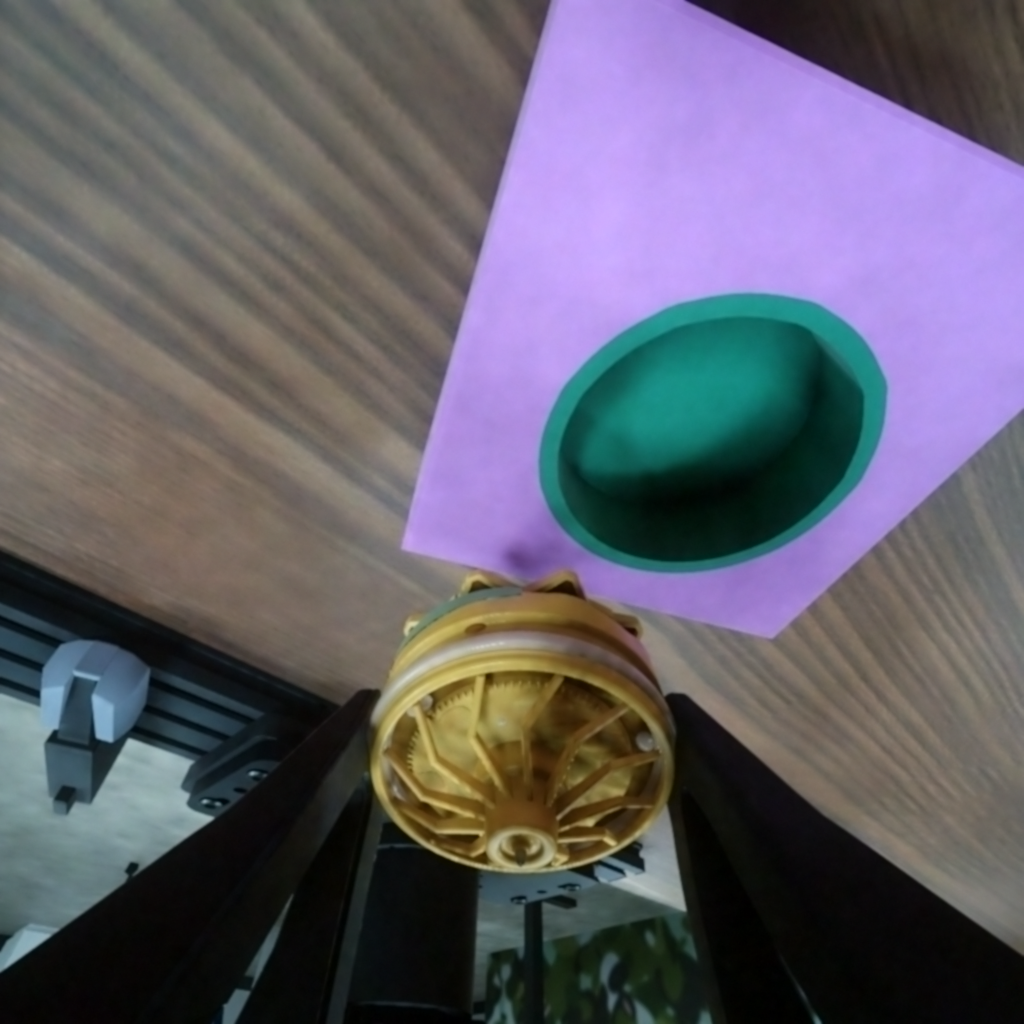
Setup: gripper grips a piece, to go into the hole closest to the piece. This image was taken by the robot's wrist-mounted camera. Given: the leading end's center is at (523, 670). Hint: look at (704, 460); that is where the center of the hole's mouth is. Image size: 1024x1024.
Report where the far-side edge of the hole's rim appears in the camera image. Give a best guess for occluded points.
(704, 560)

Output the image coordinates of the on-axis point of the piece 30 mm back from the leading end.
(521, 808)

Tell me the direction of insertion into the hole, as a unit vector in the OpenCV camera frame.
[0.02, -0.66, 0.75]

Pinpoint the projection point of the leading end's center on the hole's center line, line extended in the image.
(740, 547)

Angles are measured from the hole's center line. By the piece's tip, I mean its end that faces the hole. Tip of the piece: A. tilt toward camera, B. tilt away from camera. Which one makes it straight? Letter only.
A

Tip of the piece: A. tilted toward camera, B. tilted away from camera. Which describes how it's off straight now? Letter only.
B

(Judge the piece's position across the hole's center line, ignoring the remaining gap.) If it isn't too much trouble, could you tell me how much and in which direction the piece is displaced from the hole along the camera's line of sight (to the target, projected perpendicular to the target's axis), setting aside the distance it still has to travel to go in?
27 mm away from the camera

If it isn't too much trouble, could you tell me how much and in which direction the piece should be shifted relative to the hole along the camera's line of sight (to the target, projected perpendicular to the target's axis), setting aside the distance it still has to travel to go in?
27 mm toward the camera

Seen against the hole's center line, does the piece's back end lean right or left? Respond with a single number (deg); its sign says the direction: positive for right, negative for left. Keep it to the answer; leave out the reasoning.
+3.0
